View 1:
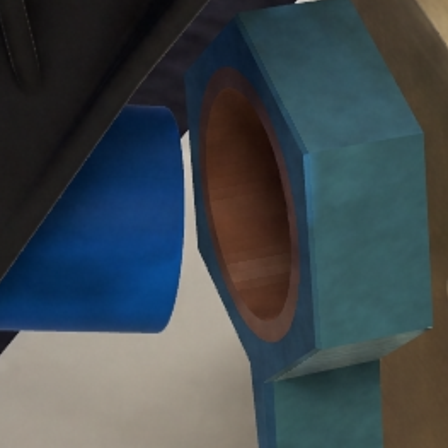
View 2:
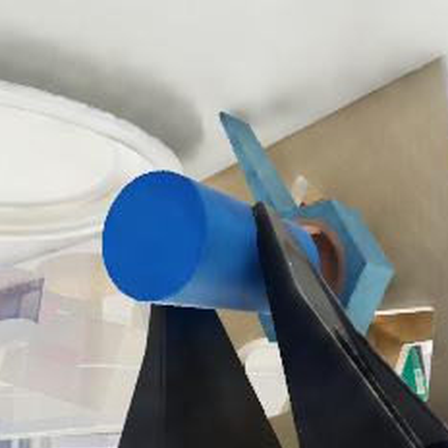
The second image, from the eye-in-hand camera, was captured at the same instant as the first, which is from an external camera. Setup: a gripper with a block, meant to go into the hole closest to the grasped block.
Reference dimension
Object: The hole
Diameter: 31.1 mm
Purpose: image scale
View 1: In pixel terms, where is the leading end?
(164, 220)
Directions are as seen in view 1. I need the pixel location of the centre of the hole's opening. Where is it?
(247, 205)
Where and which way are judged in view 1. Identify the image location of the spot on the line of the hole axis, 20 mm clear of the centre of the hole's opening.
(102, 231)
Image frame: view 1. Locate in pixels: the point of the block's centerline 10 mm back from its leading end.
(87, 217)
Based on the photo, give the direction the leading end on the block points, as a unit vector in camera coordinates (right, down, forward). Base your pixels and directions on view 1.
[0.97, 0.03, 0.26]
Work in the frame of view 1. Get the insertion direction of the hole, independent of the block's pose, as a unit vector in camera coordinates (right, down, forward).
[0.92, -0.18, 0.36]
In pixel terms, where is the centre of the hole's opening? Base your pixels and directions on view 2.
(298, 272)
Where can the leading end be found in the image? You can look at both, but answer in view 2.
(276, 267)
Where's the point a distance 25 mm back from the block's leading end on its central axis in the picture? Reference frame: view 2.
(234, 256)
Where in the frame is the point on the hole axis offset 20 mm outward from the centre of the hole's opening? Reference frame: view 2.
(258, 262)
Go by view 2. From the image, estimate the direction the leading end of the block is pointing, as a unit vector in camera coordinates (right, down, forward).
[0.45, 0.12, 0.88]
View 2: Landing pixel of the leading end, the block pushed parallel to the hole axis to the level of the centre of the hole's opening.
(298, 272)
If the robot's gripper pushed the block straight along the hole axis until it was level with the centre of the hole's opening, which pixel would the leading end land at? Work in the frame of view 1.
(247, 204)
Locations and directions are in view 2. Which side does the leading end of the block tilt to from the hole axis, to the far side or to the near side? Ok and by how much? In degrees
13 deg to the far side
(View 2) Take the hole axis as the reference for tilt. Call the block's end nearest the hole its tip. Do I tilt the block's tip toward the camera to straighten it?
Yes.
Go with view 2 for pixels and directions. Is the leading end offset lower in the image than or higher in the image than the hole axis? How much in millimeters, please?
0.0 mm
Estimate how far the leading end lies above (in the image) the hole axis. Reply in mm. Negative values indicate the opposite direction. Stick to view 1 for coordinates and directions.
0.0
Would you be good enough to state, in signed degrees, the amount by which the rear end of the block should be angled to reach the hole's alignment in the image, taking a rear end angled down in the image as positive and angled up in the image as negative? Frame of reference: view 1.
+12°
